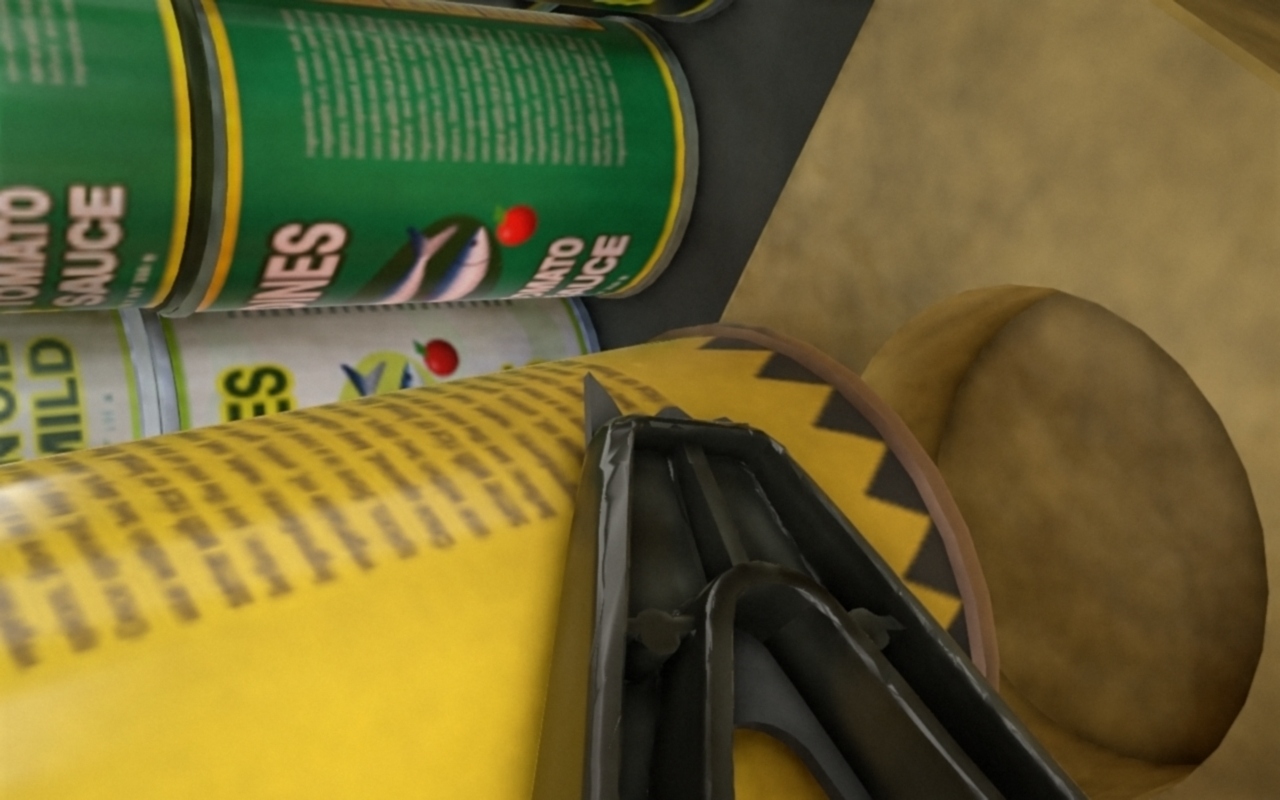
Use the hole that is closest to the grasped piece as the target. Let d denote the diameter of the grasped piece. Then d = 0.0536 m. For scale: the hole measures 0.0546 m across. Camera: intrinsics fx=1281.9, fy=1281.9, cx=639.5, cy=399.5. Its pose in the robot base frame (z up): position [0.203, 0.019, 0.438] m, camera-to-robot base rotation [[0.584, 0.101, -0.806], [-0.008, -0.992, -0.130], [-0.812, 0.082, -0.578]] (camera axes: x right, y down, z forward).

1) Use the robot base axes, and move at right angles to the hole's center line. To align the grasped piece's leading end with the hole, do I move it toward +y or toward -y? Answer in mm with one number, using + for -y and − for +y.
-2.0
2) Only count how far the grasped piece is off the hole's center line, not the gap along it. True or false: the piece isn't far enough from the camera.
False
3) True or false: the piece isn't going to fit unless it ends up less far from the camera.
True
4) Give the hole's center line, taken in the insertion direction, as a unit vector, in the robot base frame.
[0.00, 0.00, -1.00]
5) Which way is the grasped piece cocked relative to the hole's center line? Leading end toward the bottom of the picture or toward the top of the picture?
Up
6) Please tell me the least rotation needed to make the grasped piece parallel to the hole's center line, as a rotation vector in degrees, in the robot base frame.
[-4, -6, 0]
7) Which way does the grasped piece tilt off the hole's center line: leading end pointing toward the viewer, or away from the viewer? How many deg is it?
4 degrees away
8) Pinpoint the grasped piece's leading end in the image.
(754, 604)
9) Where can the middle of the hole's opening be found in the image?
(1011, 547)
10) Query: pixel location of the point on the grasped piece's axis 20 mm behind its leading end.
(592, 668)
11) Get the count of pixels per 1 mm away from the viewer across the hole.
7.6
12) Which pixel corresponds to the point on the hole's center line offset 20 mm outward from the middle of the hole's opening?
(876, 578)
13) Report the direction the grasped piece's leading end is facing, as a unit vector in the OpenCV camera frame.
[0.74, -0.17, 0.65]
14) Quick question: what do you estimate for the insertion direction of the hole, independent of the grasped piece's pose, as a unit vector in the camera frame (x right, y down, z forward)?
[0.81, -0.08, 0.58]
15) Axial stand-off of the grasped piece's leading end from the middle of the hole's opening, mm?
30.6 mm
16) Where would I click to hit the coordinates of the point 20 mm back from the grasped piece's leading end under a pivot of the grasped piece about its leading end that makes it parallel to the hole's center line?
(576, 645)
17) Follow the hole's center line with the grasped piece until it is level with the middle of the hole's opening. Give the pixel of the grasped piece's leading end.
(969, 555)
